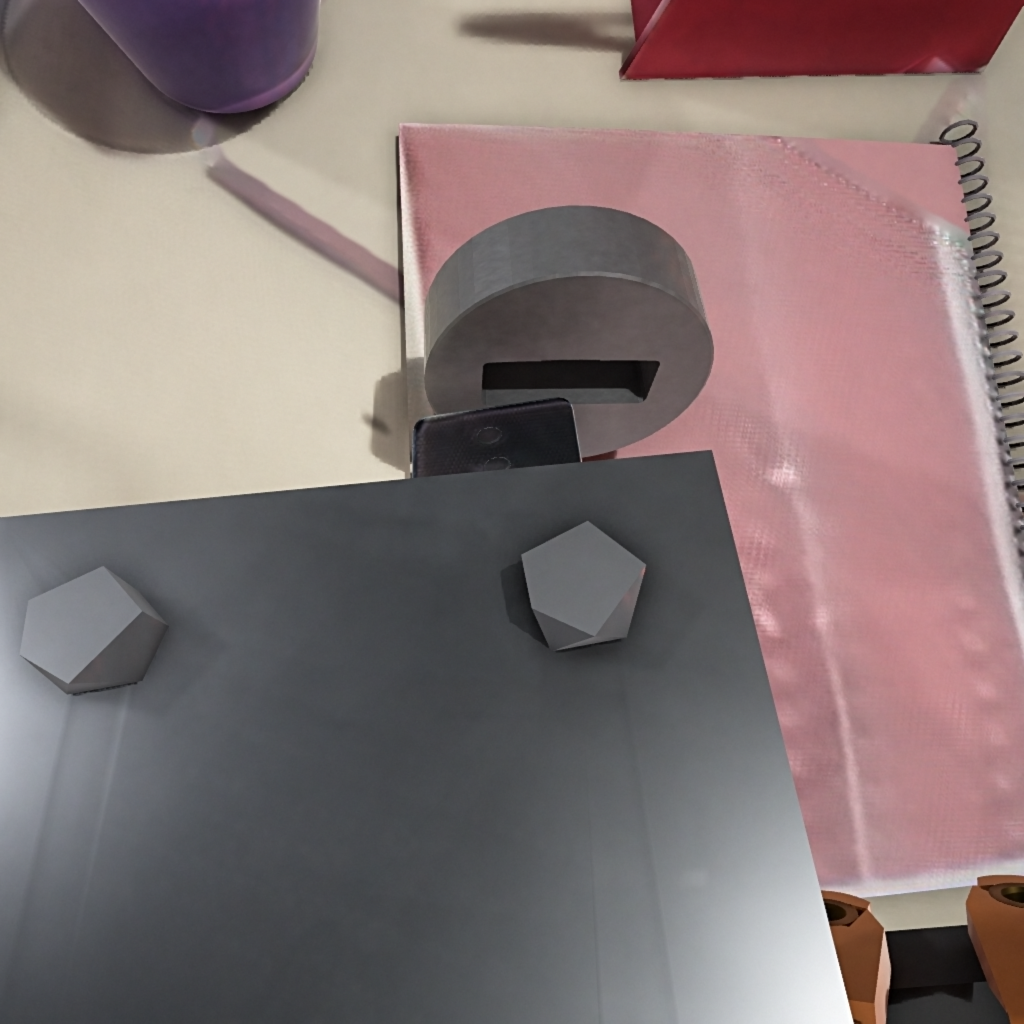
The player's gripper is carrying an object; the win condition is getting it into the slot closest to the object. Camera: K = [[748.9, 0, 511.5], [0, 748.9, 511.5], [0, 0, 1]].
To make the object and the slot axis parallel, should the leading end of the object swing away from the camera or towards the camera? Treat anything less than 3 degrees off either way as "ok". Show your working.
Leading end at (494, 422)
10 mm back along its center line: (496, 450)
If it were straight, that would be at (496, 452)
The difference has a component of 2.3 px towards the camera
At about 2.07 px/mm, that's 2.3 / 2.07 = 1.1 mm
Its back end leans asin(1.1 / 10) = 6° that way, so its leading end points away from the camera
Final answer: Towards
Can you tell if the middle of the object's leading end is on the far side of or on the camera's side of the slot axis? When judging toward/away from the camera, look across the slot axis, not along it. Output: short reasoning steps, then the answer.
Leading end at (494, 422), slot at (568, 383)
Gap along the axis ≈ 8.3 mm
Pushed straight in, it lands at (492, 398)
Its miss has a component of 7.9 px away from the camera
Scale that way ≈ 2.23 px/mm
Offset = 7.9 / 2.23 = 3.5 mm
Final answer: Far side
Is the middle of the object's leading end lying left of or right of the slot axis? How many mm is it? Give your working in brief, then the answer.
Leading end at (494, 422), slot at (568, 383)
Gap along the axis ≈ 8.3 mm
Pushed straight in, it lands at (492, 398)
Its miss has a component of 76.9 px left
Scale that way ≈ 3.57 px/mm
Offset = 76.9 / 3.57 = 21.5 mm
Final answer: 21.5 mm left
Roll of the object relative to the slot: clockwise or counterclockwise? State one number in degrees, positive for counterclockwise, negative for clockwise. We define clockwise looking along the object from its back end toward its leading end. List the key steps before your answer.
Across its leading end, its midline runs from (422, 433) to (567, 411)
Matched to the slot, that would run from (420, 423) to (567, 421)
So it's rolled about 11° counterclockwise
Final answer: 11
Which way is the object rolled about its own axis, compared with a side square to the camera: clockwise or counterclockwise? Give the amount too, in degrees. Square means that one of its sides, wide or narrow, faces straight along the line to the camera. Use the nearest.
6 degrees counterclockwise
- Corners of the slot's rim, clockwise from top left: (482, 360), (662, 358), (646, 403), (481, 405)
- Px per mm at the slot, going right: 3.6
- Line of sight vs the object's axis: 48 degrees
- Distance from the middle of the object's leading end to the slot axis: 21.8 mm
